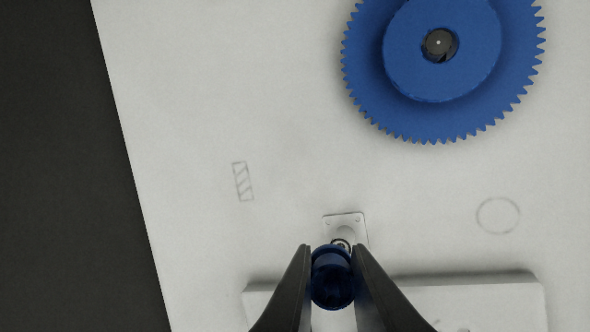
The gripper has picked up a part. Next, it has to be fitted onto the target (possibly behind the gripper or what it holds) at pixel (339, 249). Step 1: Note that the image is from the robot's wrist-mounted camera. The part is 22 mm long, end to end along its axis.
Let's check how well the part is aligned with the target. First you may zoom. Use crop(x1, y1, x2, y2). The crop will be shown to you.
crop(260, 210, 380, 330)
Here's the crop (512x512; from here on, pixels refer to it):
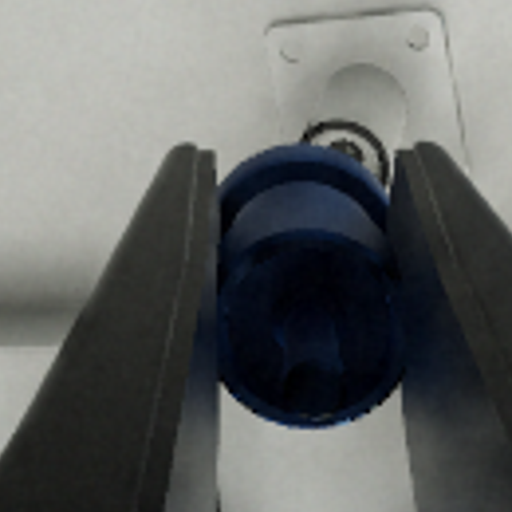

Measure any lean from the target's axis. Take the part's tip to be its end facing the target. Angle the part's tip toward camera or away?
toward

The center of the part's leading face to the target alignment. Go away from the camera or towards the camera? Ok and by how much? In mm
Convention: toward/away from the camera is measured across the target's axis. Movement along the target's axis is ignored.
Away, 3 mm

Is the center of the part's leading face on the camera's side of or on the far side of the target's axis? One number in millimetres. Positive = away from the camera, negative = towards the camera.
-3

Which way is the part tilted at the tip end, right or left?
Left

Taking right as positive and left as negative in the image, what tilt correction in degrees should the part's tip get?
10.7°

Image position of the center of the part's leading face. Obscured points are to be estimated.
[300, 235]

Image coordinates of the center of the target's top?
[341, 168]

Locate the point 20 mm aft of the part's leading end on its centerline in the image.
[314, 374]

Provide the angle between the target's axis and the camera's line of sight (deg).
24.8°

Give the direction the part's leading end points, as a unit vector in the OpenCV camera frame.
[0.07, -0.11, 0.99]

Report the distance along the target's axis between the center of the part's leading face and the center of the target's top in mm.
19 mm

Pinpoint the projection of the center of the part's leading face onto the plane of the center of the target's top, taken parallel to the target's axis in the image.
[339, 137]

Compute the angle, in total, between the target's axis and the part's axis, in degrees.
12.7°
